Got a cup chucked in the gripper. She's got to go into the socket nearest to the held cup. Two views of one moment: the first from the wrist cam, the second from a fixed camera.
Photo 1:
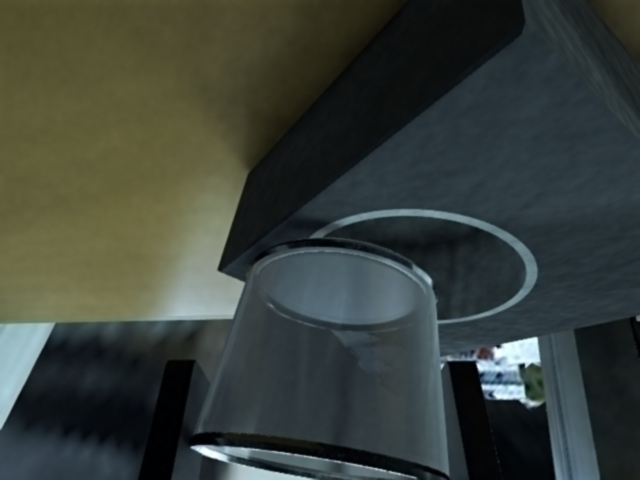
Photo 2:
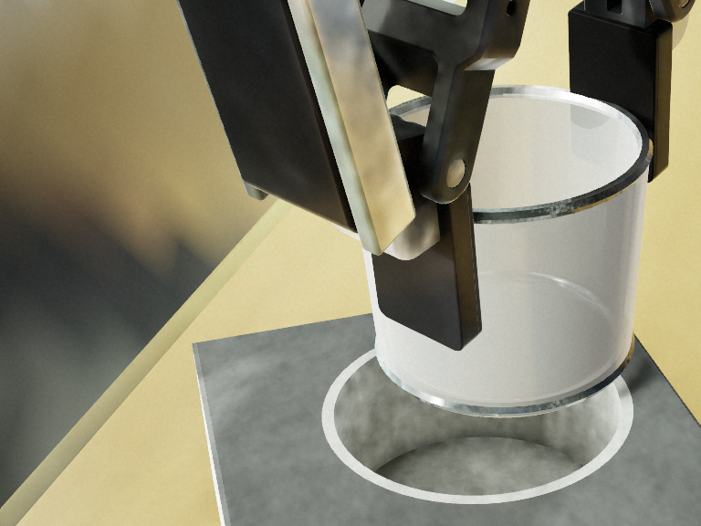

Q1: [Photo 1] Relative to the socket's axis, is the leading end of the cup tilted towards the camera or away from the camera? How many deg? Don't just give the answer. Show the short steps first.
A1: Leading end at (340, 284)
50 mm back along its center line: (317, 465)
If it were straight, that would be at (315, 465)
The difference has a component of 0.2 px towards the camera
At about 0.49 px/mm, that's 0.2 / 0.49 = 0.4 mm
Its back end leans asin(0.4 / 50) = 0° that way
=> 0°
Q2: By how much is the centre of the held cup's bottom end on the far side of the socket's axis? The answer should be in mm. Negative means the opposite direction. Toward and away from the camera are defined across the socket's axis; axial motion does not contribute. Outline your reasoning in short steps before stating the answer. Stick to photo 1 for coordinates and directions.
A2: Photo 1: leading end at (340, 284), socket at (410, 278)
Photo 2: leading end at (503, 349), socket at (475, 405)
Let g be the gap along the axis, d the offset away from photo 1's camera, and s the offset to the right in photo 1
s ≈ -20.4 mm
In photo 1 it looks 3.1 mm out along the axis: 0.88 g + 0.47 d + 0.04 s = 3.1
In photo 2 it looks 6.8 mm across the axis (right is positive): -0.8 d - 0.6 s = 6.8
Solving: g = 0.8 mm, d = 6.8 mm
=> 6.8
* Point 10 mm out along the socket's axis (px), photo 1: (408, 310)
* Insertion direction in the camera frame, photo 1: [0.15, -0.83, 0.53]
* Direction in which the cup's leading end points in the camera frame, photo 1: [0.14, -0.83, 0.54]
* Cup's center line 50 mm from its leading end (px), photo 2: (497, 148)
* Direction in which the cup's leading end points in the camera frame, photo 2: [0.08, 0.87, 0.49]
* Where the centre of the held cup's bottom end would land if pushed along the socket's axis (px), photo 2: (503, 352)
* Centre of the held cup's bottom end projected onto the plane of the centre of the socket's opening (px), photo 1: (341, 282)
